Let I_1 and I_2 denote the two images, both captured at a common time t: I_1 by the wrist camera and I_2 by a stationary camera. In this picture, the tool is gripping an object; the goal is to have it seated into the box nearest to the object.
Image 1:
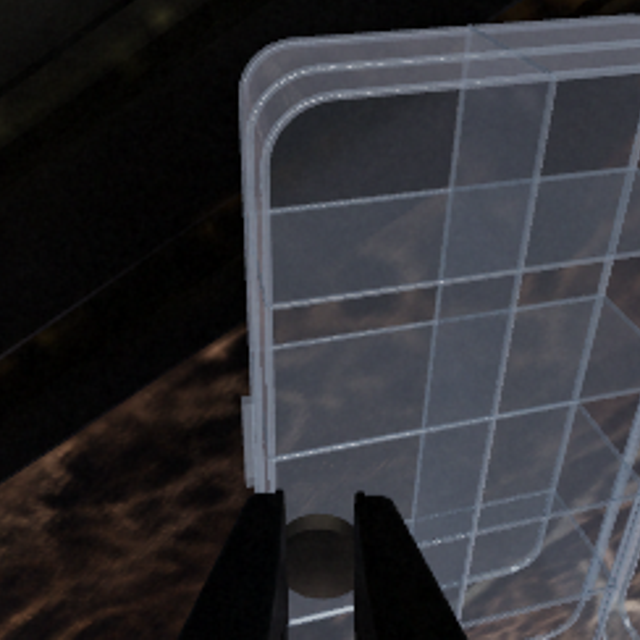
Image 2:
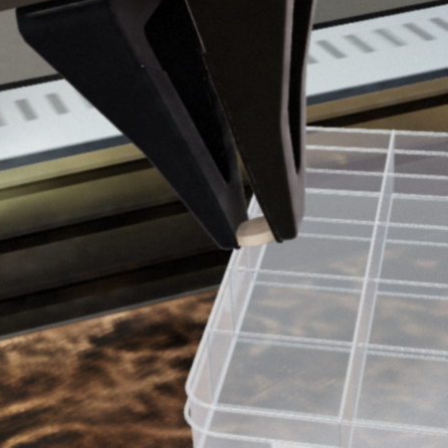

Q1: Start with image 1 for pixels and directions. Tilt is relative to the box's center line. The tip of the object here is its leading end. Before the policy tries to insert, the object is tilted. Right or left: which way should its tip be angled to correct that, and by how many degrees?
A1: Left, 13 degrees

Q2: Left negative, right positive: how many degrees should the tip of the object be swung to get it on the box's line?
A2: -13°

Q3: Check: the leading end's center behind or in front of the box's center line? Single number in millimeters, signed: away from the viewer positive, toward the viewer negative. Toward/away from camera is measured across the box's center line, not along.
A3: +0.5

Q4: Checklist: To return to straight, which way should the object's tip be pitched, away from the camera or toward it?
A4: The tip should be pitched 12° toward the camera.
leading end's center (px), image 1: (320, 541)
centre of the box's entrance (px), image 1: (381, 500)
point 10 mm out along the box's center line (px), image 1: (407, 570)
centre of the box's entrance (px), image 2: (303, 245)
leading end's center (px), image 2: (261, 240)
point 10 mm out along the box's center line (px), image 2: (303, 208)
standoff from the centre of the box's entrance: 2.2 mm
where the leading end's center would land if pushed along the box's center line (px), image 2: (261, 248)
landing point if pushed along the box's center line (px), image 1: (316, 526)
